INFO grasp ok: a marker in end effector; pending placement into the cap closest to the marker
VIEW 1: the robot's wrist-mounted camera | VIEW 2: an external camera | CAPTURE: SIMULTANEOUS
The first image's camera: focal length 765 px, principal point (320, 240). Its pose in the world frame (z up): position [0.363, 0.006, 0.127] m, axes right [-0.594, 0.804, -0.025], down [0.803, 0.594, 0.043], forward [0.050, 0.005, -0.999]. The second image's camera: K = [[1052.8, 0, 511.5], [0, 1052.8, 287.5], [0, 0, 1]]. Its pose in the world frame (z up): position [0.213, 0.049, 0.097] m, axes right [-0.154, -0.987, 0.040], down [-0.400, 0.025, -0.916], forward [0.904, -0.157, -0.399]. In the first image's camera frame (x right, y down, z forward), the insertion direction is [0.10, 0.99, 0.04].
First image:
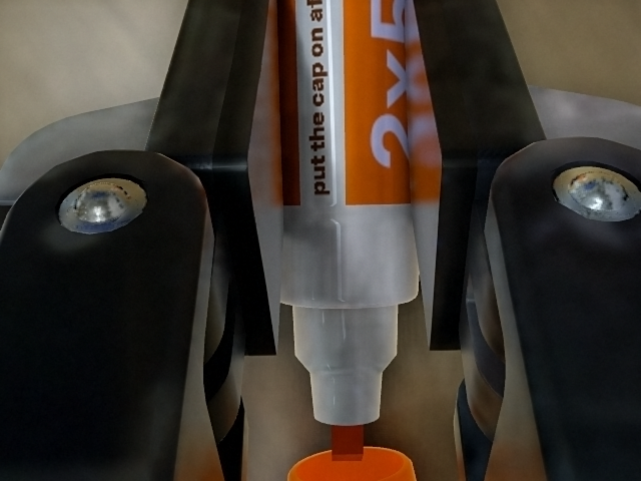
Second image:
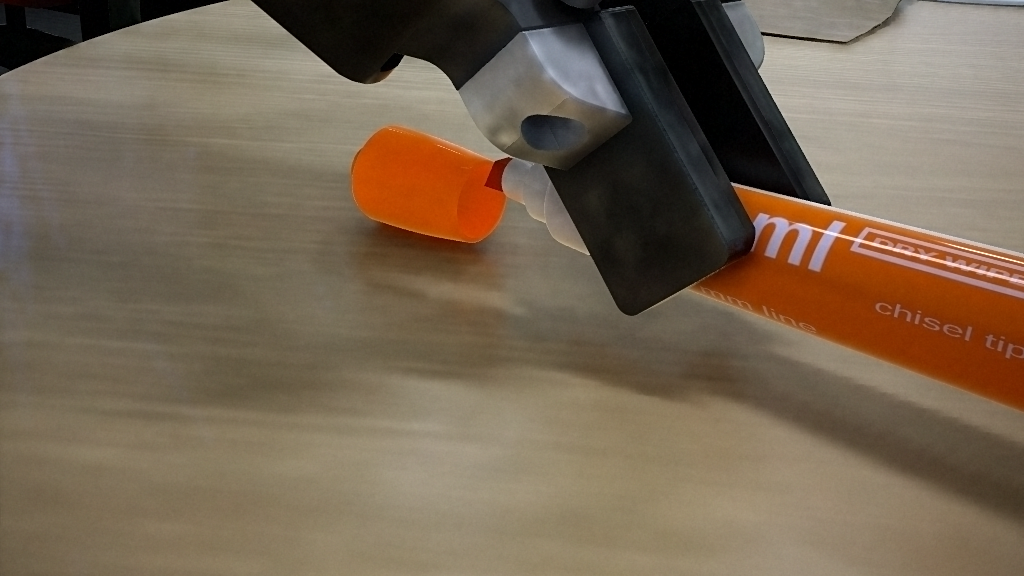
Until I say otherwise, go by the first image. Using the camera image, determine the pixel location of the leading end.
(347, 465)
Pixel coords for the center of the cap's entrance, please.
(349, 466)
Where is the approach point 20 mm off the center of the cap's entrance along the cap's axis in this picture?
(332, 300)
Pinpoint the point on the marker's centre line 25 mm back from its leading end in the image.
(344, 244)
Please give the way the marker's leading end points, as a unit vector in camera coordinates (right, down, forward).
[0.02, 1.00, 0.06]
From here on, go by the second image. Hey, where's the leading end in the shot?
(491, 175)
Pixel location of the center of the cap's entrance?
(481, 202)
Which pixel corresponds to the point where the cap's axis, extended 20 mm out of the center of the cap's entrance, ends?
(573, 230)
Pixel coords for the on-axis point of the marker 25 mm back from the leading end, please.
(603, 210)
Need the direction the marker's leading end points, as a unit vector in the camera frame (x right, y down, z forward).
[-0.72, -0.29, 0.63]
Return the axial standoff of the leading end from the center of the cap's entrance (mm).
1.9
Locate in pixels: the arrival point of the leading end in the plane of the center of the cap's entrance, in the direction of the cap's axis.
(482, 173)
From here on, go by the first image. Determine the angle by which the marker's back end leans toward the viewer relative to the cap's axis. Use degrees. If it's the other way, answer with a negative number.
1.1
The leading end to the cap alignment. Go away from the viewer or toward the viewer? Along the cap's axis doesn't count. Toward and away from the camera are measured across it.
away
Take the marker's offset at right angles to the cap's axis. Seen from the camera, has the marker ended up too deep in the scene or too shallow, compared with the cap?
Too shallow
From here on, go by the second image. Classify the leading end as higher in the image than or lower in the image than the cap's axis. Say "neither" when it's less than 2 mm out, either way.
higher
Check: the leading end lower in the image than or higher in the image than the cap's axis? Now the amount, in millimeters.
4.9 mm higher
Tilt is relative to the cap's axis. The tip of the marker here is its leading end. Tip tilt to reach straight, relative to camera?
5.0° toward the camera.
